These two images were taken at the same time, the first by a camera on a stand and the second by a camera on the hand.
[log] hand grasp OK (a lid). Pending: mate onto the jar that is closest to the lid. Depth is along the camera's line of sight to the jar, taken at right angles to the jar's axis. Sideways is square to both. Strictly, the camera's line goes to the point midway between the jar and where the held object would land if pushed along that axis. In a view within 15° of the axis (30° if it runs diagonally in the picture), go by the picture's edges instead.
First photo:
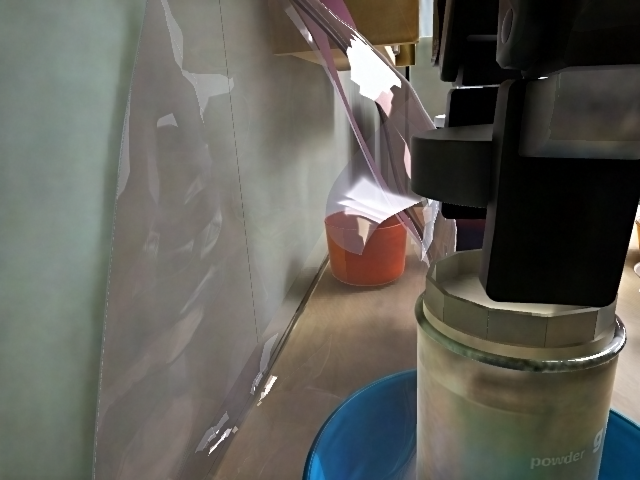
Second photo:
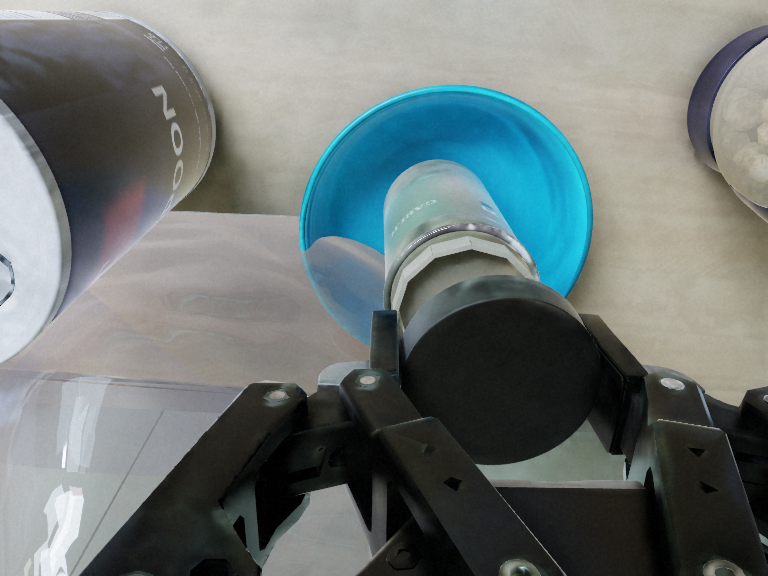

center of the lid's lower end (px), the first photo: [520, 184]
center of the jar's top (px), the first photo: [513, 275]
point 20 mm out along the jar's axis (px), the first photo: [520, 199]
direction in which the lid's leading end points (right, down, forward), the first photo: [0.07, 0.95, 0.30]
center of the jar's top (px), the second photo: [466, 313]
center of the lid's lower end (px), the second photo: [491, 360]
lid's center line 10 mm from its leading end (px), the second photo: [499, 382]
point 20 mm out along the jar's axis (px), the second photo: [477, 347]
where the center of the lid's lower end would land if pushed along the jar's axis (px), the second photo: [477, 317]
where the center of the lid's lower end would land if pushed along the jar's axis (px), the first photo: [512, 281]
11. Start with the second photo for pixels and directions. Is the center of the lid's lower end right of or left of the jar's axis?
right
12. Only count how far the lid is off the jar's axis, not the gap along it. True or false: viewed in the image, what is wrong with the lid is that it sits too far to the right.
True
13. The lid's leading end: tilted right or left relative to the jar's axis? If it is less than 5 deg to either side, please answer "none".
none
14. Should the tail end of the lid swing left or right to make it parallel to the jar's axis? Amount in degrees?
0 deg
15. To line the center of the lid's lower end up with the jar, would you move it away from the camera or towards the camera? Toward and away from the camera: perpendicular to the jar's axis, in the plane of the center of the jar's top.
towards
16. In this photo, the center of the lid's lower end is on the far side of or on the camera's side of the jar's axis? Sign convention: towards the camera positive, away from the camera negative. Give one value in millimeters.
-2
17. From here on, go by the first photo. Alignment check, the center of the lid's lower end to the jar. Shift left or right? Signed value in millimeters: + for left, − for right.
0
